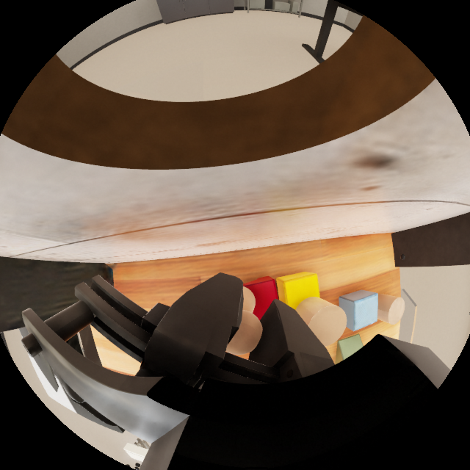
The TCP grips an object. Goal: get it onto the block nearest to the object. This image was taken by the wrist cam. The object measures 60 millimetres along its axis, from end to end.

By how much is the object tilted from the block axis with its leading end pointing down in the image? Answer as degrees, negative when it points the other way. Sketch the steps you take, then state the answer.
Leading end at (238, 302)
50 mm back along its center line: (238, 331)
If it were straight, that would be at (235, 329)
The difference has a component of 2.8 px down in the image
At about 2.07 px/mm, that's 2.8 / 2.07 = 1.4 mm
Its rear end leans asin(1.4 / 50) = 2° that way, so its leading end points up in the image
Final answer: -2

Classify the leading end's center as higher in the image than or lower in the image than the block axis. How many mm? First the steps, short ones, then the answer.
Leading end at (238, 302), block at (238, 306)
Gap along the axis ≈ 5.4 mm
Pushed straight on, it lands at (238, 300)
Its miss has a component of 6.2 px up in the image
Scale that way ≈ 1.3 px/mm
Offset = 6.2 / 1.3 = 4.8 mm
Final answer: 4.8 mm higher
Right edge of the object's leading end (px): (255, 302)
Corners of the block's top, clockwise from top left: (194, 294), (274, 278), (281, 316), (203, 330)
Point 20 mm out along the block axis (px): (237, 314)
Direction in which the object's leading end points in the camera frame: [0.01, 0.12, 0.99]
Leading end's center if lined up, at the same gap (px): (238, 308)
